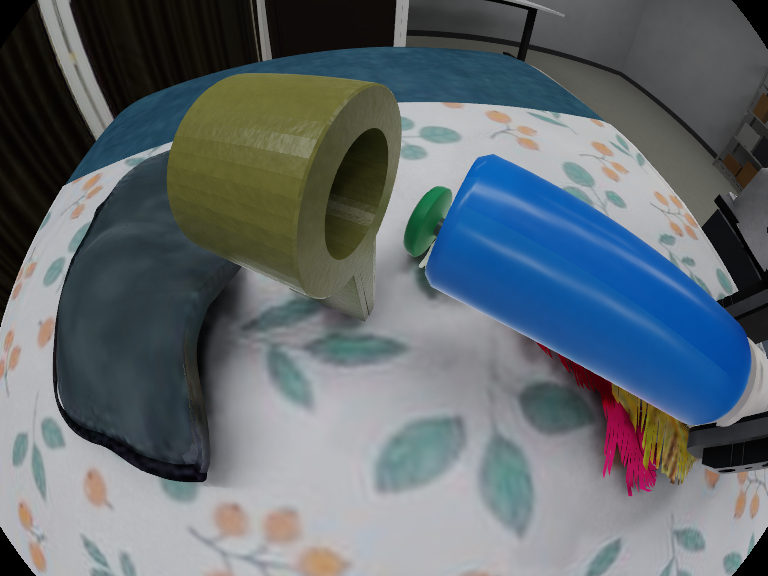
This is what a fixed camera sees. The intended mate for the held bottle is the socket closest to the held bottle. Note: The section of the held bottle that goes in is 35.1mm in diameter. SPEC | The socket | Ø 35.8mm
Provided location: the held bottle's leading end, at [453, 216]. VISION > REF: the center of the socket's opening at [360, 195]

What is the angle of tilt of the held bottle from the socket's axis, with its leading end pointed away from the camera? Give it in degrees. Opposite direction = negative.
1.4

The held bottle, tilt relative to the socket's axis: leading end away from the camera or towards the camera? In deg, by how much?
1.4 degrees away

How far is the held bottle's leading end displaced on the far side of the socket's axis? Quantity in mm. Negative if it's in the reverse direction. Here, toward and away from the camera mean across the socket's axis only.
-1

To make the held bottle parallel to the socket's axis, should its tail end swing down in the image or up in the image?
up

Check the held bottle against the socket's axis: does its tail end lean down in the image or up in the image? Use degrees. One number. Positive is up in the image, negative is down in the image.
-6.0

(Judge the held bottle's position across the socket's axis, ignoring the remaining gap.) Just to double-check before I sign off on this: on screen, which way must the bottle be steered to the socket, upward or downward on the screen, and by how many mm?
Downward, 2 mm

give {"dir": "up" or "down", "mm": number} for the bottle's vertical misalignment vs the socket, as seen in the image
{"dir": "up", "mm": 2}
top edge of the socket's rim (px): [381, 130]
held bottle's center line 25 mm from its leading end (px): [545, 263]
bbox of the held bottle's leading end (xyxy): [422, 152, 481, 278]
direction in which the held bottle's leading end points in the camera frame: [-0.87, -0.45, 0.18]
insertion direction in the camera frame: [-0.92, -0.36, 0.19]
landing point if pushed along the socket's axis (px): [362, 186]
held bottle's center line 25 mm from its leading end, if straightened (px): [549, 253]
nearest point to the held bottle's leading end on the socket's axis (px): [451, 224]
